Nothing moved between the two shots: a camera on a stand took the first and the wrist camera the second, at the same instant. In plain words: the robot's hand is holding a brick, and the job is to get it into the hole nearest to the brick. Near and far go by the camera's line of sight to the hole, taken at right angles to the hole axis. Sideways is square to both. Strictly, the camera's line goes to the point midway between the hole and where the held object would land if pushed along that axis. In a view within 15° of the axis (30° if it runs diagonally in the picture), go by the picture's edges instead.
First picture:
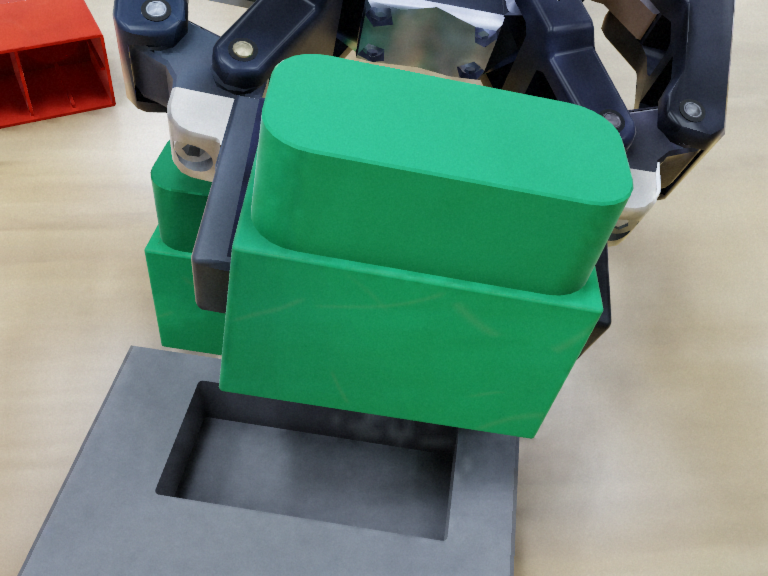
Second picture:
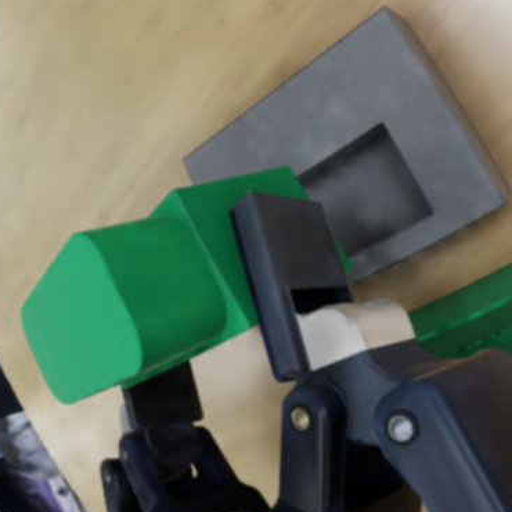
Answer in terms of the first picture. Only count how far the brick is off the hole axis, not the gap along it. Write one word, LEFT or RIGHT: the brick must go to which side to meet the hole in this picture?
LEFT
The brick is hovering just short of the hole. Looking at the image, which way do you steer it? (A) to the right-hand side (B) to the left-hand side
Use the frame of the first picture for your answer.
B
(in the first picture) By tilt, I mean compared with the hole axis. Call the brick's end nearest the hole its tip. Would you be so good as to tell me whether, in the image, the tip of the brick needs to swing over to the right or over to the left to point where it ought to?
It needs to swing 8° over to the right.
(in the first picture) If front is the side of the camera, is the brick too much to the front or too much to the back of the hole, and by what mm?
Too much to the back, 2.8 mm.
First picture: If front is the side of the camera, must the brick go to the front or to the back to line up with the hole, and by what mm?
To the front, 2.8 mm.
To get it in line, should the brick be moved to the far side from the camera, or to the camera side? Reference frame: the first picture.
To the camera side, 2.8 mm.
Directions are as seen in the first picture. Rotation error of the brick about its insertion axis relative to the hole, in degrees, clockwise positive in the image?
-6
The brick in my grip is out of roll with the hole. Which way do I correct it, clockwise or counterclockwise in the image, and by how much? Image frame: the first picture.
Clockwise, by 6°.
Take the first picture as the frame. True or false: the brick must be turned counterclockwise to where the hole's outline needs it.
False
